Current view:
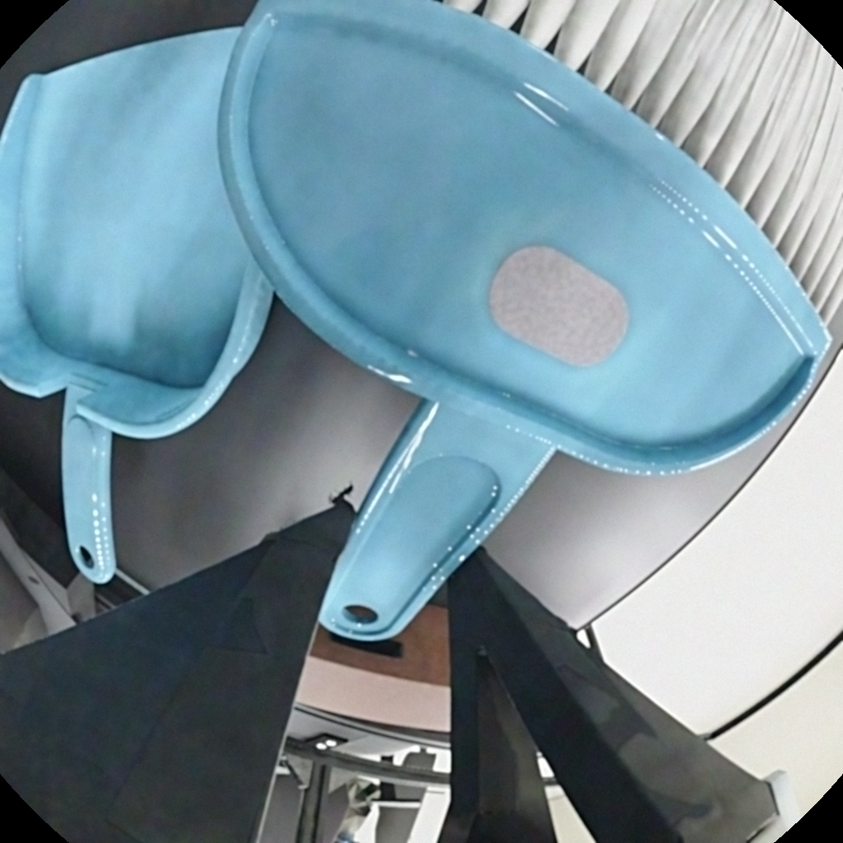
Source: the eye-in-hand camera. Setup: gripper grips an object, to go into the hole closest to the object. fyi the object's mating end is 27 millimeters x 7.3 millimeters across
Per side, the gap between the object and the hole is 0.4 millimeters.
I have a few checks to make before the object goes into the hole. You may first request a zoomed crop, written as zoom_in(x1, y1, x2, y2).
zoom_in(190, 380, 600, 790)
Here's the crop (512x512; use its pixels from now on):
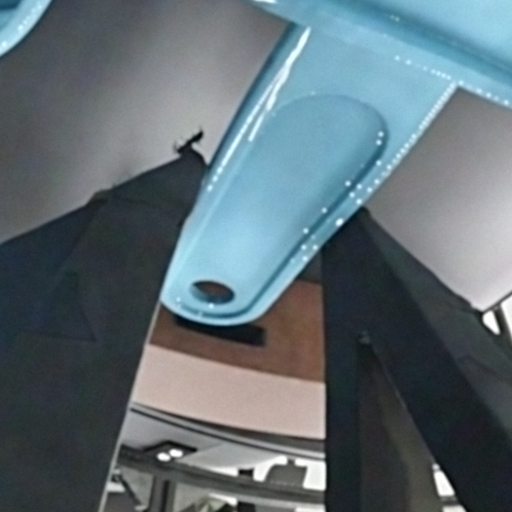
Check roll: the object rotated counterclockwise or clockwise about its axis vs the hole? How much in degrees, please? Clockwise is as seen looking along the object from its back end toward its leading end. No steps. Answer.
0°
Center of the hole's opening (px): (220, 327)
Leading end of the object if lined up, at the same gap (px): (245, 287)
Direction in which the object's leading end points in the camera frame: [-0.44, 0.77, 0.46]
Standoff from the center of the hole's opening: 0.0243 m
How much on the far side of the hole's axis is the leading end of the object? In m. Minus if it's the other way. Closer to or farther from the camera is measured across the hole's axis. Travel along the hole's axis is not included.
-0.0148
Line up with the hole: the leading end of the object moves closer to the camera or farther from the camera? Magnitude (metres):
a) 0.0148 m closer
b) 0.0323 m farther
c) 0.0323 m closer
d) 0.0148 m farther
d
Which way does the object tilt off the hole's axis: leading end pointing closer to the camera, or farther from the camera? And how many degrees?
Farther, 4°
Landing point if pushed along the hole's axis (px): (174, 348)
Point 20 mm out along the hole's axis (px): (240, 295)
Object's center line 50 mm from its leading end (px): (279, 197)
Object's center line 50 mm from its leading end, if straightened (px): (262, 173)
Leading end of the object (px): (194, 309)
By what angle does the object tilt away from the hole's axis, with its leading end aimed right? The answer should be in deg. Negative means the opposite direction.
-6
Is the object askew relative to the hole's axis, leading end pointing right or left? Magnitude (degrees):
Left, 6°
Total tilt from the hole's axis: 7°
